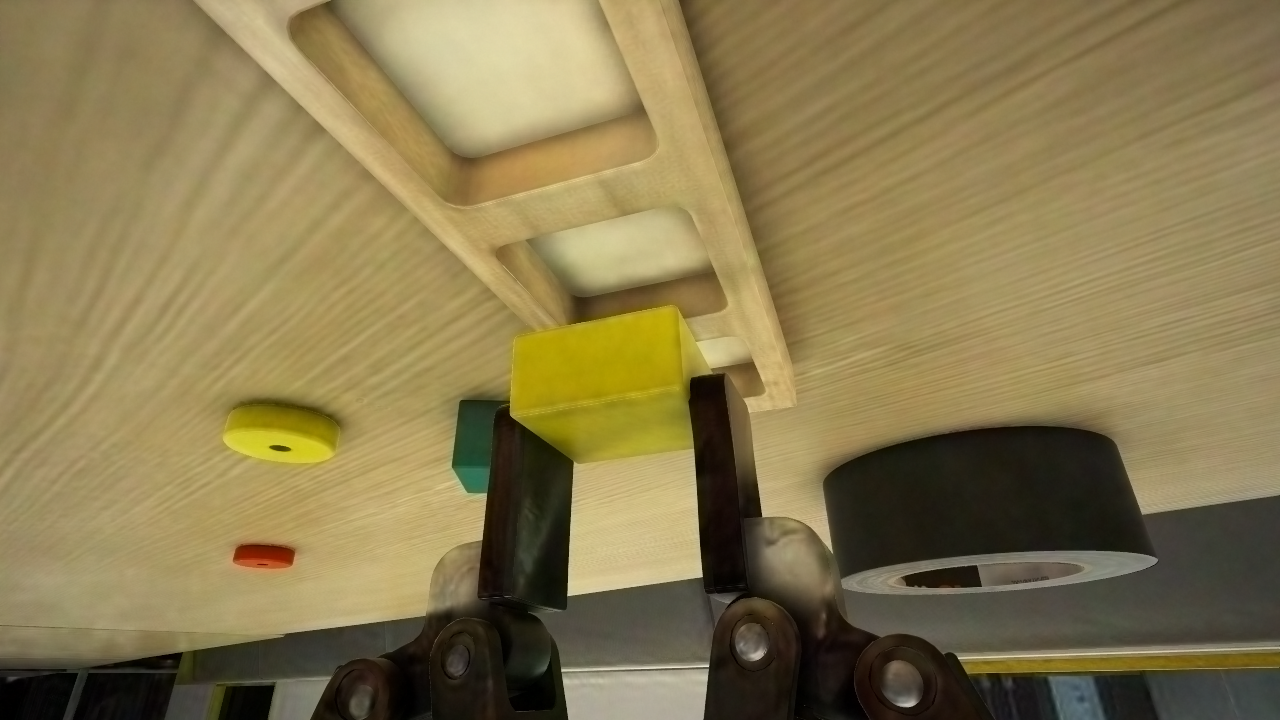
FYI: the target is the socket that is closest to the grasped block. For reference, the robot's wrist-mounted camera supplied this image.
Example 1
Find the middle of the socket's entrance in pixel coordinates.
(619, 282)

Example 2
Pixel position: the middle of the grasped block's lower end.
(620, 354)

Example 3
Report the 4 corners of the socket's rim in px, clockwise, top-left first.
(487, 249), (685, 202), (731, 311), (572, 340)

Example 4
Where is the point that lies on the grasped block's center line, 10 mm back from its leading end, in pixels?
(621, 400)

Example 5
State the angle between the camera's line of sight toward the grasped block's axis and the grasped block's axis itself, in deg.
63°

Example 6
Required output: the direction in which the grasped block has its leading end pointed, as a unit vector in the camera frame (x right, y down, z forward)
[-0.03, -0.89, 0.45]

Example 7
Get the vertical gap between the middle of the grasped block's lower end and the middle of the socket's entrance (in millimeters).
16 mm

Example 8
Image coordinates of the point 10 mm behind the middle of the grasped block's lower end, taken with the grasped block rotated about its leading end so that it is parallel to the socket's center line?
(620, 400)

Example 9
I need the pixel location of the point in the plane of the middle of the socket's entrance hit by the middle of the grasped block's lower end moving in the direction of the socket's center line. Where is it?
(620, 286)

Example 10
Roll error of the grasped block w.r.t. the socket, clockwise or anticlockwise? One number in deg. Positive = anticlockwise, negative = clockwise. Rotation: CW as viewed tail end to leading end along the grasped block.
-1

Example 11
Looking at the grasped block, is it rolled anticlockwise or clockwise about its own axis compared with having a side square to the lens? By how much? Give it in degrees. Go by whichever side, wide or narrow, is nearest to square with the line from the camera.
Anticlockwise, 19°

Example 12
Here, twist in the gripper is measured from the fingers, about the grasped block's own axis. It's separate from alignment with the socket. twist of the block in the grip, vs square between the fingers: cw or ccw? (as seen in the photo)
cw

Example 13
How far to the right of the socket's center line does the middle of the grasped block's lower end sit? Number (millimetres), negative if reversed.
0

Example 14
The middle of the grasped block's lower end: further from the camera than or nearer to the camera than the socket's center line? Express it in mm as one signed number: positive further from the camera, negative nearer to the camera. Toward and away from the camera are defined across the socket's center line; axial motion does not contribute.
+2

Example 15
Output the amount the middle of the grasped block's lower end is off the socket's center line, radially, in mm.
2 mm
